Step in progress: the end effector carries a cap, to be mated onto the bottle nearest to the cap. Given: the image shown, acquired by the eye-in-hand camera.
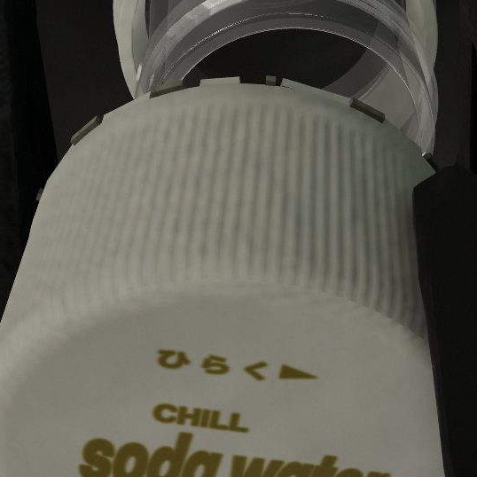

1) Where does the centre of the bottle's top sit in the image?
(292, 147)

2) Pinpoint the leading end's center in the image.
(254, 259)

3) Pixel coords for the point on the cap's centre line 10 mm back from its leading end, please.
(246, 361)

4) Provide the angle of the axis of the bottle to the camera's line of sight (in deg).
35°

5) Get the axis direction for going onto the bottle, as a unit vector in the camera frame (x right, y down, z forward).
[-0.13, -0.68, 0.73]

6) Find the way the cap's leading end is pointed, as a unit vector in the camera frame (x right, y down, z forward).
[-0.04, -0.67, 0.74]

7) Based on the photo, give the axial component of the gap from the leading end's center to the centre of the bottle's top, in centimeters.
1.47 cm

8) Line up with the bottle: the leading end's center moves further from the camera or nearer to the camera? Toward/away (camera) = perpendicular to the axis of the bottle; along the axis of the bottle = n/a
further

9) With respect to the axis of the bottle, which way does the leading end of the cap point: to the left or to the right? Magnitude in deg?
right, 5°

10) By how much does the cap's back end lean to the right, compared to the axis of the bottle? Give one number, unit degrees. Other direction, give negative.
-5

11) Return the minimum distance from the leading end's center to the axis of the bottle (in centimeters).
0.38 cm
